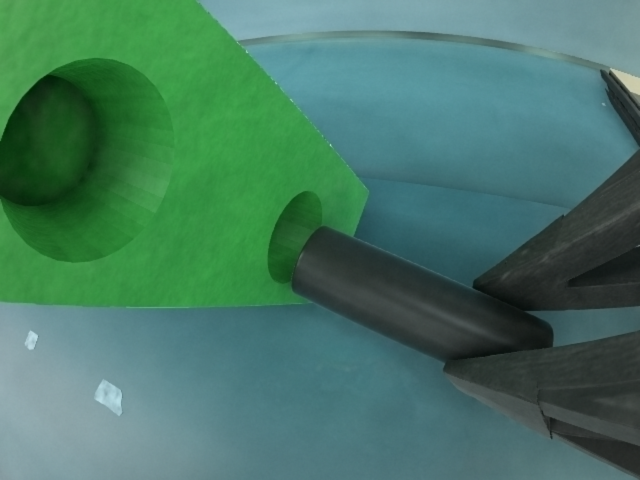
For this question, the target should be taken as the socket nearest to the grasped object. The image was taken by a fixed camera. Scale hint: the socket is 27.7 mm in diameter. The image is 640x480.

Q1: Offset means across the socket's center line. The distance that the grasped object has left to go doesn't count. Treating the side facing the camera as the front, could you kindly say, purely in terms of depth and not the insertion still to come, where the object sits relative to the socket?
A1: Behind it
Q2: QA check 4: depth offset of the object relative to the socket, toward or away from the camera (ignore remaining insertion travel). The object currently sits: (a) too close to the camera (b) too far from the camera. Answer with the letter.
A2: b
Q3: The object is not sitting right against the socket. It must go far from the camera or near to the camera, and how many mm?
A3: Near to the camera, by 4.8 mm.
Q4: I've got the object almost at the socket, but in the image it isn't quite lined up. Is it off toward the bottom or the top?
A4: bottom
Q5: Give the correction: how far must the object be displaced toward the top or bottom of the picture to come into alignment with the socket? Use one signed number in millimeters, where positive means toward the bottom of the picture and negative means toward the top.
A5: -4.4 mm
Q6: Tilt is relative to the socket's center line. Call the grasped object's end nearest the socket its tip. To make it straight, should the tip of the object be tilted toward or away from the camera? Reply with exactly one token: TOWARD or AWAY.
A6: AWAY
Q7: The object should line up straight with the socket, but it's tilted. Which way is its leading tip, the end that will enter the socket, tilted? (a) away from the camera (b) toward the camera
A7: b
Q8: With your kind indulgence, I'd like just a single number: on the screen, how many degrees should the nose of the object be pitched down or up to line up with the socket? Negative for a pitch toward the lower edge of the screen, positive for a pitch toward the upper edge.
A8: -3.1°
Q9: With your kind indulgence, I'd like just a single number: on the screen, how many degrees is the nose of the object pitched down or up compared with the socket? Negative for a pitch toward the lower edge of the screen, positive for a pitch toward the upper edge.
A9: +3.1°
